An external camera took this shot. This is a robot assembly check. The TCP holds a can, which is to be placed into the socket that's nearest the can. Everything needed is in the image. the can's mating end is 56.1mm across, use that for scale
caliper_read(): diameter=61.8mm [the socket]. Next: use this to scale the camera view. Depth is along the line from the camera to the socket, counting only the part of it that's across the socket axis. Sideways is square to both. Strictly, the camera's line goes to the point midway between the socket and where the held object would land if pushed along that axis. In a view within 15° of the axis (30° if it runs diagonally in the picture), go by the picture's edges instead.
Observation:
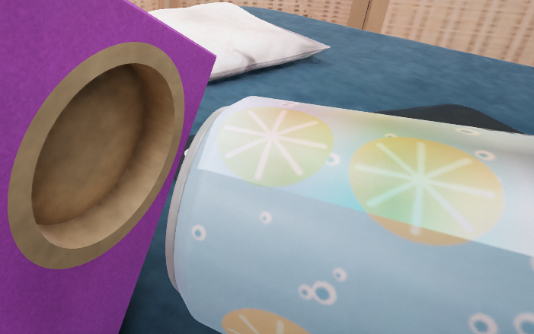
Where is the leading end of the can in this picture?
x=211, y=195
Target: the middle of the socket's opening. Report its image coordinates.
x=116, y=156
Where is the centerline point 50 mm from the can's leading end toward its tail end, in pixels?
x=442, y=268
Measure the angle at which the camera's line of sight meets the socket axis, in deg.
54°
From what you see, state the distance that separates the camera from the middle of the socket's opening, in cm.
11.9 cm
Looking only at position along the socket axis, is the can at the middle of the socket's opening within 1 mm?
no
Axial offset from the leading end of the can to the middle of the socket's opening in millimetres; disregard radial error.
34.4 mm
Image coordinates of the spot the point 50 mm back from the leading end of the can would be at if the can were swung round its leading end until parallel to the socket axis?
x=434, y=312
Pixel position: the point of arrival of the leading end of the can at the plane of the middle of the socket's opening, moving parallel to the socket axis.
x=119, y=147
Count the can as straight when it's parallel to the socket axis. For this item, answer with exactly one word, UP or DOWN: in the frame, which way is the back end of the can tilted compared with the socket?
UP
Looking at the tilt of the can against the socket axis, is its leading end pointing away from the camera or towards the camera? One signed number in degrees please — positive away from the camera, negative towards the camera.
0
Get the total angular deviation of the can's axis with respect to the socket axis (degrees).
9°
